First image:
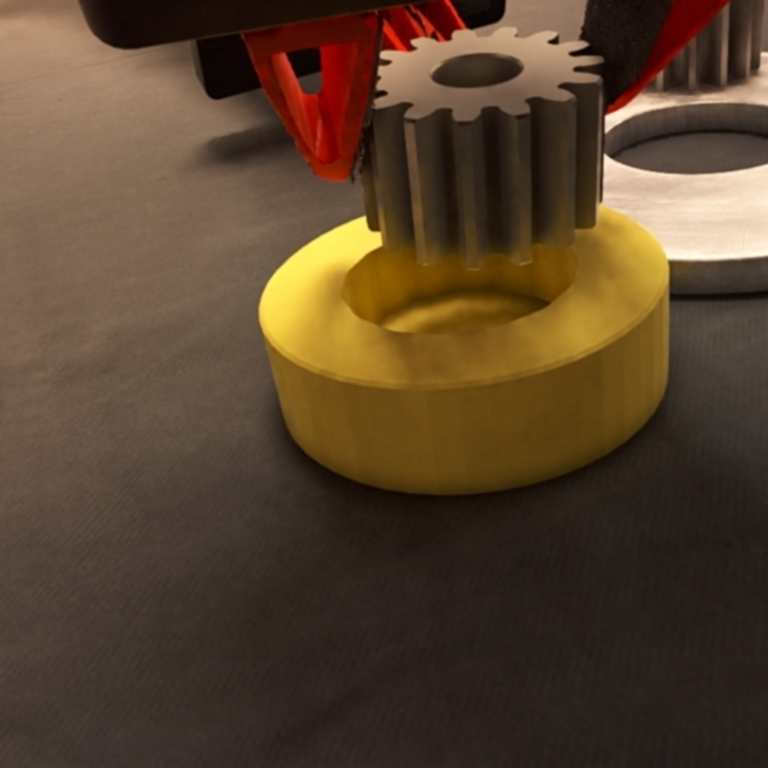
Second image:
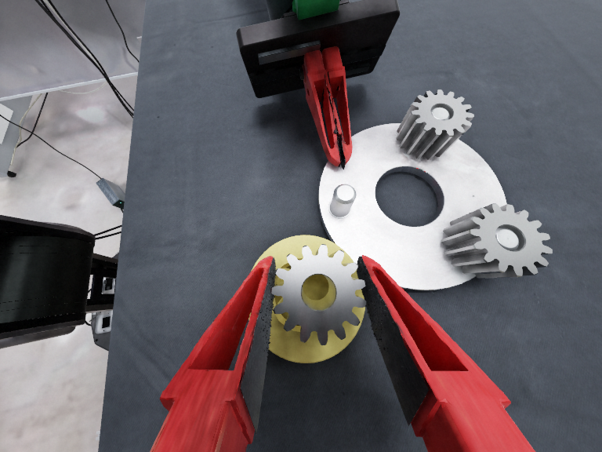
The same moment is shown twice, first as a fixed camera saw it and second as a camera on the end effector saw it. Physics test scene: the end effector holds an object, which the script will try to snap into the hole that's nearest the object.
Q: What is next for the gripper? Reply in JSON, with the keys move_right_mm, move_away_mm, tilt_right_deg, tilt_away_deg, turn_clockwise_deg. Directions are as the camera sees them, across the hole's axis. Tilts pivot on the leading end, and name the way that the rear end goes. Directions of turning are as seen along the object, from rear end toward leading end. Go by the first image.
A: {"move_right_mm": -5.7, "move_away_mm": -5.6, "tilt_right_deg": -3, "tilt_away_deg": 4, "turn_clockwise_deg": 0}
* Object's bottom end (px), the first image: (482, 209)
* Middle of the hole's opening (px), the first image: (457, 272)
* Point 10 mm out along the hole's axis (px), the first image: (451, 222)
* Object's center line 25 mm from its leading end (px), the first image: (476, 74)
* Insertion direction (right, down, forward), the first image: [0.15, 0.83, 0.54]
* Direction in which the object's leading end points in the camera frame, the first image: [0.10, 0.79, 0.61]
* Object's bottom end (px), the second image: (315, 286)
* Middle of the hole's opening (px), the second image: (304, 293)
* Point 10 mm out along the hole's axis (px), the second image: (303, 294)
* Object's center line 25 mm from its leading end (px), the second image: (318, 291)
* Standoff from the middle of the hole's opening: 9.2 mm
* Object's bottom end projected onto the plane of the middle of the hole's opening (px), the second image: (315, 285)
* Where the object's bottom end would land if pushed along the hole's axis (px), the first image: (487, 255)
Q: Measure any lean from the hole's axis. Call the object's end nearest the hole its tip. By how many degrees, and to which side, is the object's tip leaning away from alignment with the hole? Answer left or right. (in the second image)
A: 2 degrees, left
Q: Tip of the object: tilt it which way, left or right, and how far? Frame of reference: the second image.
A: 2° to the right
